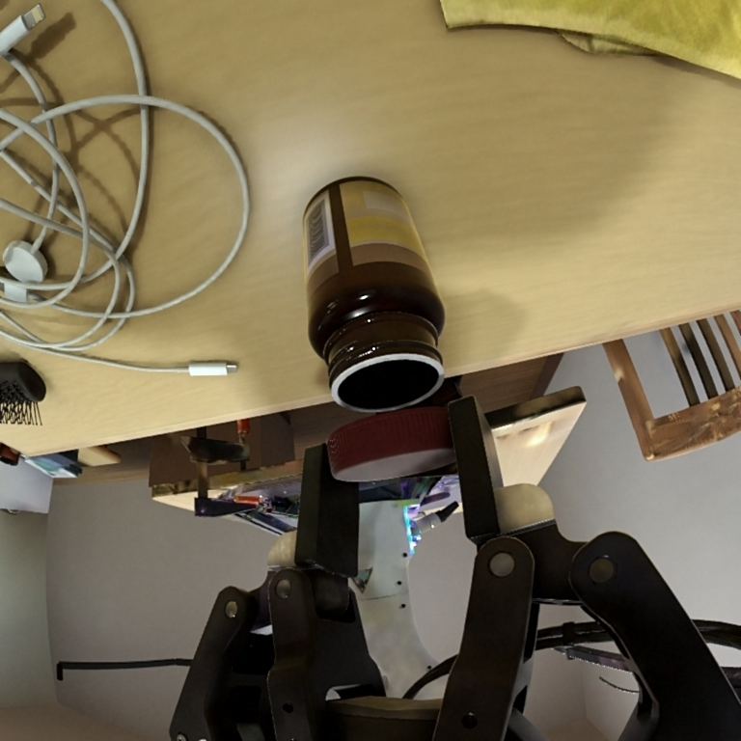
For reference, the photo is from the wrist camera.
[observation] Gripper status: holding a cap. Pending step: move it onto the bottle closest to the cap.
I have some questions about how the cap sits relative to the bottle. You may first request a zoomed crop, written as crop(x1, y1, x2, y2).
crop(240, 320, 470, 550)
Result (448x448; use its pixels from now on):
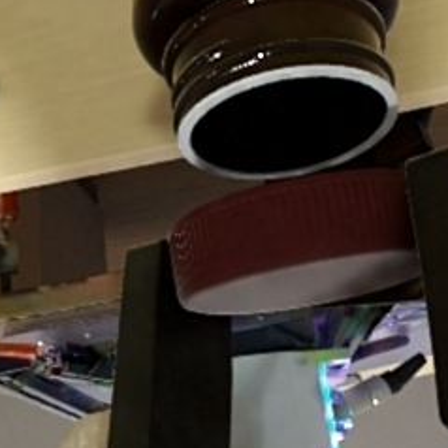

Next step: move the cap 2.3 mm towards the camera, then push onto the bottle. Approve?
Not yet. Tilt the cap's tail end 6° towards the camera, pivoting on its leading end. Then make that move, and slide it straight on.

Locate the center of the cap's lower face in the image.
(303, 217)

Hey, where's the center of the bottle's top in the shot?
(290, 131)

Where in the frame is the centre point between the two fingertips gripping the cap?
(308, 226)

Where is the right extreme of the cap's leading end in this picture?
(435, 190)

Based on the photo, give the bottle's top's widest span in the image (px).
226 px

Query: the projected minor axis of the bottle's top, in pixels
104 px

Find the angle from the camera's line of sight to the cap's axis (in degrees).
75°

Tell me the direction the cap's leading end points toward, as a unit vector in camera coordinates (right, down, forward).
[-0.16, -0.90, 0.42]

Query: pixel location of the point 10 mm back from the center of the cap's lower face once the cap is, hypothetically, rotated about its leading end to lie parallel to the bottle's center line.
(315, 280)

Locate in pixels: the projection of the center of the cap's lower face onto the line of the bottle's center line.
(305, 212)

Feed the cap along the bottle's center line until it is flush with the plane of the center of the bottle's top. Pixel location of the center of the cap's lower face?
(288, 138)
